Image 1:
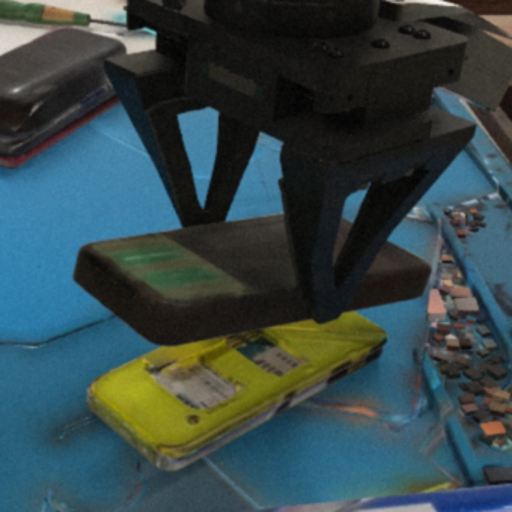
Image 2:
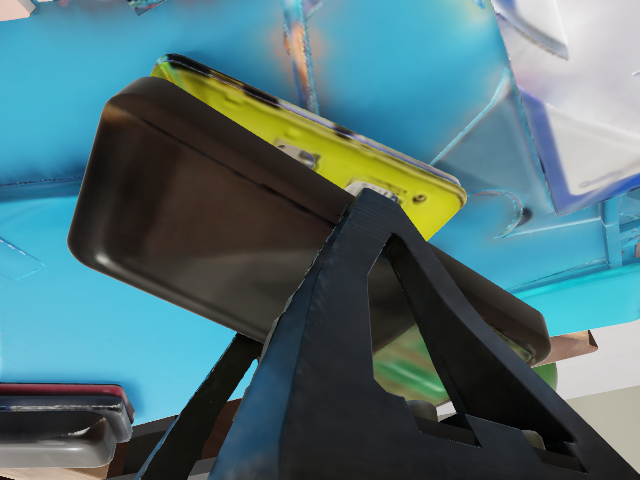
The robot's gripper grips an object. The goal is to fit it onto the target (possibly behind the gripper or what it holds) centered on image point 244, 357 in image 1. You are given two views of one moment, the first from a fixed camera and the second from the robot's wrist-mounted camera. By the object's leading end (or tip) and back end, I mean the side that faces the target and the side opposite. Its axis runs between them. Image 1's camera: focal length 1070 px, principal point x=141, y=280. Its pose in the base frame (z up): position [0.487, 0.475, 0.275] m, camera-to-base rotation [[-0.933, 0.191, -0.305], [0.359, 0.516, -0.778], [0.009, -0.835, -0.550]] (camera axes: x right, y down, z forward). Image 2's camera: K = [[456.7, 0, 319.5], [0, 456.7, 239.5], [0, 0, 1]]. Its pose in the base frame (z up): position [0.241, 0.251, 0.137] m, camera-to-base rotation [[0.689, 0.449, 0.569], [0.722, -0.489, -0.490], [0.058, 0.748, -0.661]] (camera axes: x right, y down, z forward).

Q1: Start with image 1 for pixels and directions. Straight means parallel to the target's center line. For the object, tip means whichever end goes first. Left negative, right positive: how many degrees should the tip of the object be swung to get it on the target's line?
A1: 7°

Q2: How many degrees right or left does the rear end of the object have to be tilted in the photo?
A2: 7° left.

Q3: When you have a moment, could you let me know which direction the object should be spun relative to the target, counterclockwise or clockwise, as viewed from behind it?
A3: Counterclockwise

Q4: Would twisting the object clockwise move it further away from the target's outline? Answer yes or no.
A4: Yes

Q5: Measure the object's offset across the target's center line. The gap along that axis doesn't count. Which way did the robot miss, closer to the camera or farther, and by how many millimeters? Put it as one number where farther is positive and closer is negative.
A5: -3 mm

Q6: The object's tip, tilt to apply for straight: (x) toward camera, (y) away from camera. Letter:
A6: y

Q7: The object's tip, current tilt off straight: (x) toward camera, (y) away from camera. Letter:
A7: x

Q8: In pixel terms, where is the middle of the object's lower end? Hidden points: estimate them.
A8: x=249, y=283

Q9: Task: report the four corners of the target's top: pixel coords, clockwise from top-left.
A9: x=84, y=382, x=299, y=277, x=394, y=334, x=174, y=457

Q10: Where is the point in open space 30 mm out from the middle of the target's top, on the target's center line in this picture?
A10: x=249, y=295

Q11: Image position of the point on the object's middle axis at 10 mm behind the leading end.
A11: x=254, y=259

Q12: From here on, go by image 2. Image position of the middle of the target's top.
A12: x=303, y=192

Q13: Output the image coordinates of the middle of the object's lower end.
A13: x=315, y=272

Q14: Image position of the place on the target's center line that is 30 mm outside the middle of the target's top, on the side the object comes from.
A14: x=306, y=256

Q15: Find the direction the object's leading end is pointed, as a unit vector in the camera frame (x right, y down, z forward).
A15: [0.15, -0.69, 0.71]

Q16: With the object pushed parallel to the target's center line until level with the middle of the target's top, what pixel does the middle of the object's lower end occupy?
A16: x=310, y=191

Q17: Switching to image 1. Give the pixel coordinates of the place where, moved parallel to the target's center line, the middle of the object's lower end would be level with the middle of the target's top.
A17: x=243, y=361
